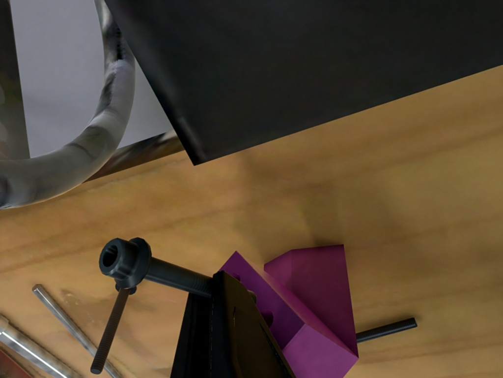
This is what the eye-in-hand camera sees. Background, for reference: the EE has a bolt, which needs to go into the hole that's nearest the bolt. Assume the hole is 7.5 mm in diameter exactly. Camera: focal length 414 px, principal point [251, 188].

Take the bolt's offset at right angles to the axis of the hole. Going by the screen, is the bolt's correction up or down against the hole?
The correction is down on the screen.

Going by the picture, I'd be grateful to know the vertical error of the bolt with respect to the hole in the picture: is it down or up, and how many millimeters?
Up, 3 mm

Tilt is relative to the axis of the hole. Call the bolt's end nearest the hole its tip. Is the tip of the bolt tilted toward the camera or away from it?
away

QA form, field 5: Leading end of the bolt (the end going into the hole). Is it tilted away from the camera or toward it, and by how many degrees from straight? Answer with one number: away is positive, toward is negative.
3°

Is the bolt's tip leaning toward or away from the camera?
It's leaning away from the camera.

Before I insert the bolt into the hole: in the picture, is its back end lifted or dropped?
Dropped
